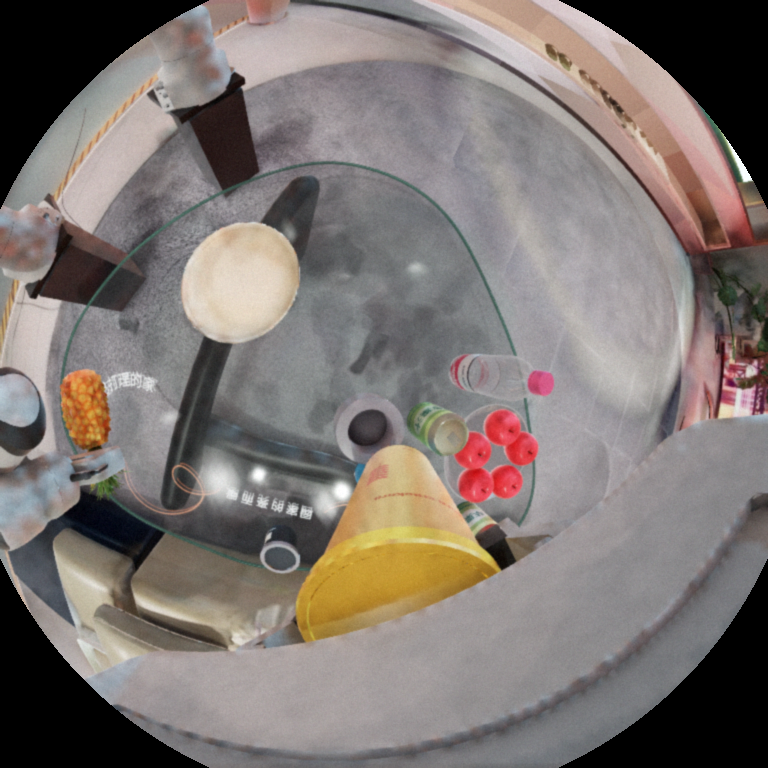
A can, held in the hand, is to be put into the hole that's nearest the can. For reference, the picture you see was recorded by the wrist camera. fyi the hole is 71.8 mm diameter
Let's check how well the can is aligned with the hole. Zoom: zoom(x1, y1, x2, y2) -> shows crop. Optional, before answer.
zoom(300, 340, 620, 660)
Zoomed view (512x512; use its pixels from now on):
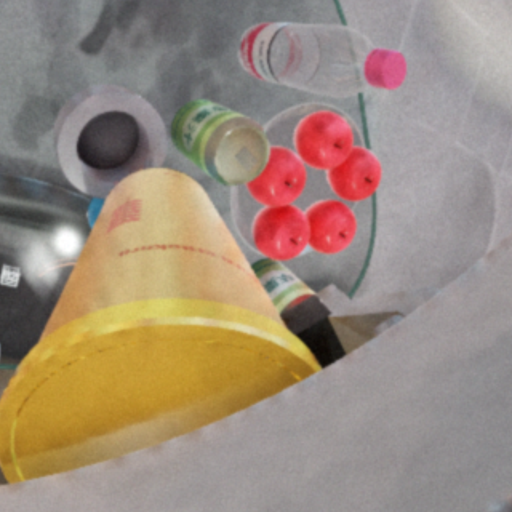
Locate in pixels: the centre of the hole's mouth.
x=113, y=147
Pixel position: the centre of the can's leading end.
x=157, y=222
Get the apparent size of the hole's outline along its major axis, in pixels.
74 px
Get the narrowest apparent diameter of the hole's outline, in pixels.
69 px
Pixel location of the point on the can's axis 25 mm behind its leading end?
x=158, y=234
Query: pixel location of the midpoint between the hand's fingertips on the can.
x=168, y=392
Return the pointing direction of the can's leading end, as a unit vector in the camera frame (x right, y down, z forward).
[0.04, 0.07, 1.00]
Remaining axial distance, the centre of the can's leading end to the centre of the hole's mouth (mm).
Unclear at this size: about 149 to 196 mm. A closer look would help.
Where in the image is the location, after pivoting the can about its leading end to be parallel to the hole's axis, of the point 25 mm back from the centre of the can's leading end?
x=170, y=240
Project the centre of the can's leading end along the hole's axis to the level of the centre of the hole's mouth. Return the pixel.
x=102, y=143
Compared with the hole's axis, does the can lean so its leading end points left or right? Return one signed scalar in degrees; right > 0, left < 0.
16
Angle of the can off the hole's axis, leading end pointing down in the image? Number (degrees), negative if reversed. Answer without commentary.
10
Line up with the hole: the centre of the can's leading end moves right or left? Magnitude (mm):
right, 11.2 mm
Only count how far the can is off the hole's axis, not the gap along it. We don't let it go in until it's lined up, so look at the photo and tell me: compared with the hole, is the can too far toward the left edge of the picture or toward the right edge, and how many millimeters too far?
Toward the left edge, 11.2 mm
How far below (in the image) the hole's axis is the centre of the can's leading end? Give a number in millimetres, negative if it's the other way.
-3.9
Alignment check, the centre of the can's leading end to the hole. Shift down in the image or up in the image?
down
